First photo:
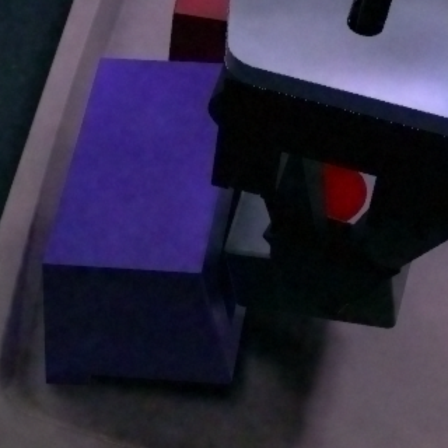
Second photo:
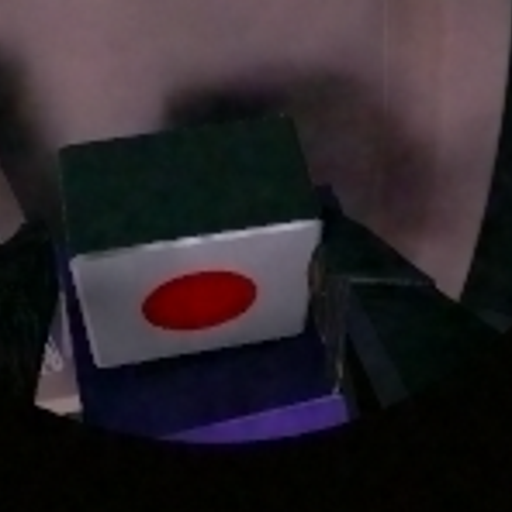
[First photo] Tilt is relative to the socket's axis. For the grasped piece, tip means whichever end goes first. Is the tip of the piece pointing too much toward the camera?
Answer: No
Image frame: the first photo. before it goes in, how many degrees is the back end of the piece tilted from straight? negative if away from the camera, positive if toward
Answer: +2°
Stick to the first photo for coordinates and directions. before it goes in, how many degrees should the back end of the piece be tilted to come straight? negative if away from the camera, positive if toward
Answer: -2°
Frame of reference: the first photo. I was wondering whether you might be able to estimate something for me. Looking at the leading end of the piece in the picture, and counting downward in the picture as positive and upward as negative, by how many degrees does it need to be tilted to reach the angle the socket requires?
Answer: +3°
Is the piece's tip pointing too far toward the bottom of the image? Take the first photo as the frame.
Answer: No
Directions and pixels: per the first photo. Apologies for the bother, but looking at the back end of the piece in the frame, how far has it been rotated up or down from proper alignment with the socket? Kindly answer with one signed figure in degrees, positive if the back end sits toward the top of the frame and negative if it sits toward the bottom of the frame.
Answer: -3°
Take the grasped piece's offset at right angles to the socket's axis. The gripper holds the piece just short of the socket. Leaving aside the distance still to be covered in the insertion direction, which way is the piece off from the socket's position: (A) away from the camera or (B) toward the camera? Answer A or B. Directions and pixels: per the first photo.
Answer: A
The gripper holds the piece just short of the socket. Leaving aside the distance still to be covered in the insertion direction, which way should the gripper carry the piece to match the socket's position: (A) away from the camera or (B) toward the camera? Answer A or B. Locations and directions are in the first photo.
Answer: B
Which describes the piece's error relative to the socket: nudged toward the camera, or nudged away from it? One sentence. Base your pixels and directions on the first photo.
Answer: It's nudged away from the camera.
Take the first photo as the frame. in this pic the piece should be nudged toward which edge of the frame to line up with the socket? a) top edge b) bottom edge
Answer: b
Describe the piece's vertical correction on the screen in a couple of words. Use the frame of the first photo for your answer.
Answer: Move it down
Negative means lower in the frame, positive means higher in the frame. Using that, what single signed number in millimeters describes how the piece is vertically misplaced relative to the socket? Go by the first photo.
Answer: +3.8 mm
